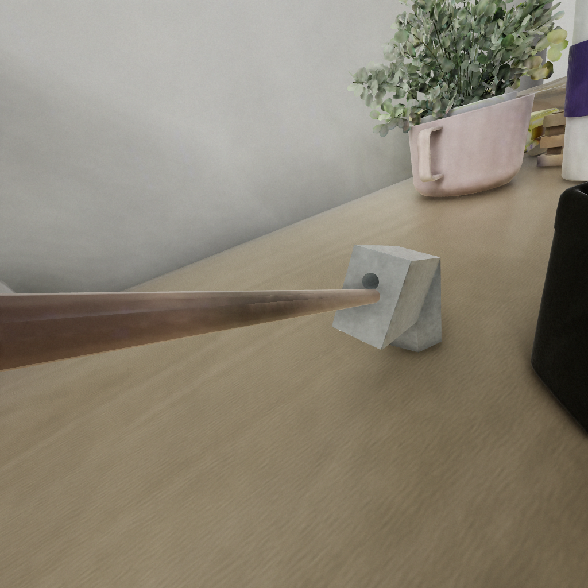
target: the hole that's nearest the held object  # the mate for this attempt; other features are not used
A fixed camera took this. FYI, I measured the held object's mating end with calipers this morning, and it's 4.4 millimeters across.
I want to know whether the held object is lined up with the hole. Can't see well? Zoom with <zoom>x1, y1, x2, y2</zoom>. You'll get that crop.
<zoom>340, 220, 440, 320</zoom>
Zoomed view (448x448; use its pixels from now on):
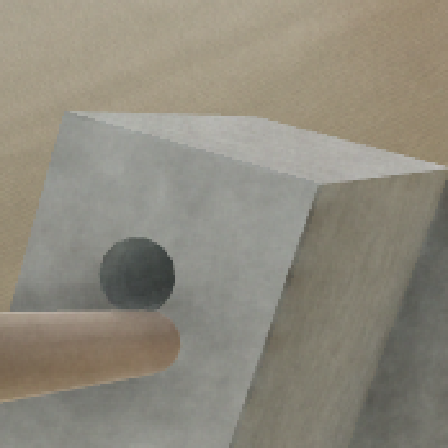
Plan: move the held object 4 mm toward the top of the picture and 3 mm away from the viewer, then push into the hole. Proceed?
No. Tilt the held object's back end 5° toward the bottom of the picture and 4° away from the viewer, pivoting on its leading end. Then make that move, and push it straight in.
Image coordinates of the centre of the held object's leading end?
(153, 341)
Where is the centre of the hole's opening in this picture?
(136, 275)
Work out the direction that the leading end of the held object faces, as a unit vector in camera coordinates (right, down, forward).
[0.56, -0.03, 0.83]
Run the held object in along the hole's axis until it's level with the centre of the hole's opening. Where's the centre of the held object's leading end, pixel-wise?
(198, 325)
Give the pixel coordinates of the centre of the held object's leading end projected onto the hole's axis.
(87, 287)
